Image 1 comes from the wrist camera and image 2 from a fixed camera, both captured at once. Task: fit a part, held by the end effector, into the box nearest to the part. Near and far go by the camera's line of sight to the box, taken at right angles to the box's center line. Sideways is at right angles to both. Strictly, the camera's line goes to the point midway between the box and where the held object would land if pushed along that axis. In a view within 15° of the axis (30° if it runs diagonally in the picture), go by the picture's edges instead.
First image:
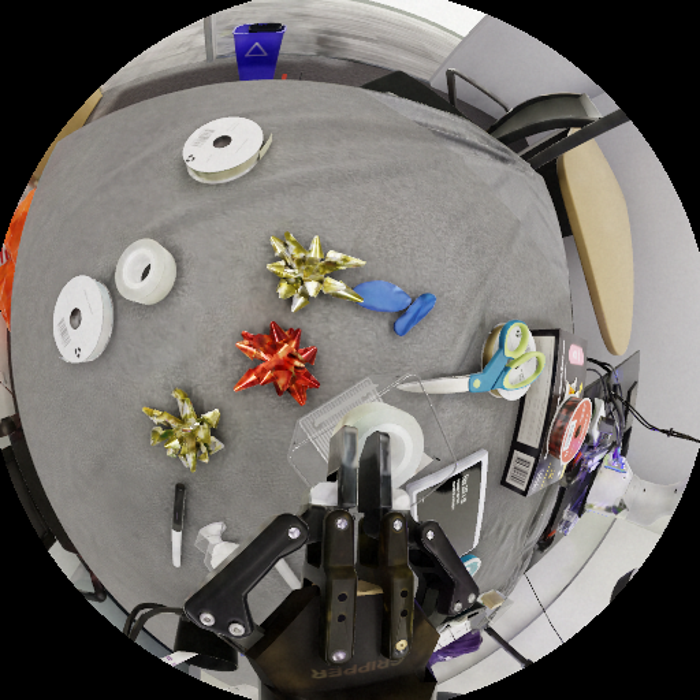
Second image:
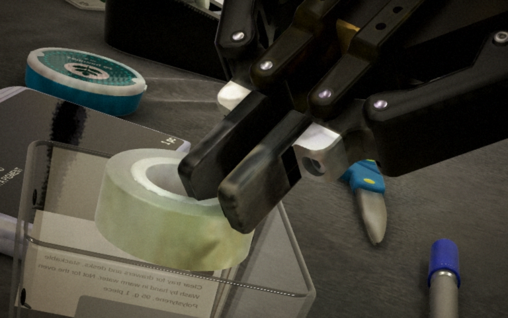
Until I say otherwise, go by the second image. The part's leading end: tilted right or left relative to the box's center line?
Right

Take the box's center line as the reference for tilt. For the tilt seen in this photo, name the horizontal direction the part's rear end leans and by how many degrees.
Left, 2°

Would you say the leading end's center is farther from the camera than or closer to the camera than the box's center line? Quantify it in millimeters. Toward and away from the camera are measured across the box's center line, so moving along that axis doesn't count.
25.0 mm closer

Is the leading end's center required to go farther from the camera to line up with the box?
Yes

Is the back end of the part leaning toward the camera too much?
Yes

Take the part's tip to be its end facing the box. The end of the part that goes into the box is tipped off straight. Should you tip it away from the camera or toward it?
toward

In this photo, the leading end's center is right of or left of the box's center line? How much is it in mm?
4.7 mm right
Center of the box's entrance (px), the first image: (387, 467)
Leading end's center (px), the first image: (371, 443)
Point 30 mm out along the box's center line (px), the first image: (408, 489)
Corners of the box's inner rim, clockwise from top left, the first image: (287, 455), (415, 372), (458, 469), (360, 540)
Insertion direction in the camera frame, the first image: [-0.28, -0.03, 0.96]
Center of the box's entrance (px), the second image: (164, 211)
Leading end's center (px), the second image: (172, 233)
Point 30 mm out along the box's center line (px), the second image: (185, 132)
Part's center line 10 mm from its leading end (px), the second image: (178, 206)
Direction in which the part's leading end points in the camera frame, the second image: [-0.24, 0.91, 0.34]
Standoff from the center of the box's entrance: 2.5 mm
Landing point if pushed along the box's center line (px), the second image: (170, 240)
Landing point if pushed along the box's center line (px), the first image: (369, 441)

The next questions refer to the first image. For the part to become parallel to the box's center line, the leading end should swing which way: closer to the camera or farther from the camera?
Closer
